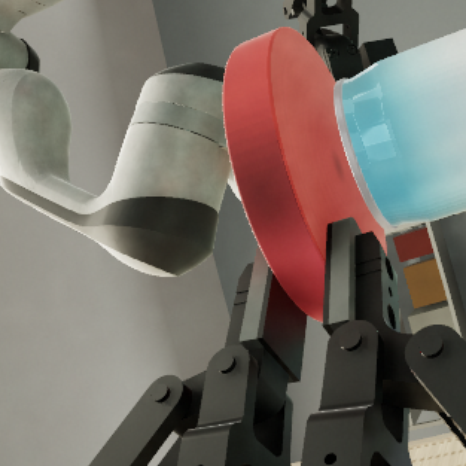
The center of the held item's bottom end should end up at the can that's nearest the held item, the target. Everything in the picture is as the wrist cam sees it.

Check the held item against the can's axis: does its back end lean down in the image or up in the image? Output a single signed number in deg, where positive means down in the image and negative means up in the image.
-1

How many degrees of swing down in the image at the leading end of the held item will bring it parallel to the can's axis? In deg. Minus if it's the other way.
-1

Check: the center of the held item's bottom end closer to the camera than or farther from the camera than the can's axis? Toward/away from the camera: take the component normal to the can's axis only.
farther

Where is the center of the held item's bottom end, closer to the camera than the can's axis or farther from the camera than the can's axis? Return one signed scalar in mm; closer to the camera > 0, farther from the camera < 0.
-5.2

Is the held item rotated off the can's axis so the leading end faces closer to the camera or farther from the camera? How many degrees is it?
0°
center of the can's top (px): (365, 154)
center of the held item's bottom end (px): (338, 166)
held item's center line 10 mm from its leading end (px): (310, 175)
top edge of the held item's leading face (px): (292, 27)
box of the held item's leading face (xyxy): [269, 26, 388, 312]
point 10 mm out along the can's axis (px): (336, 164)
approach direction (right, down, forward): [0.88, -0.31, -0.35]
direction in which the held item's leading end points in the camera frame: [0.89, -0.30, -0.34]
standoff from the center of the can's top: 10.9 mm
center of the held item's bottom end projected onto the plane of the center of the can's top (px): (369, 155)
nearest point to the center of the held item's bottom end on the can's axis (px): (333, 165)
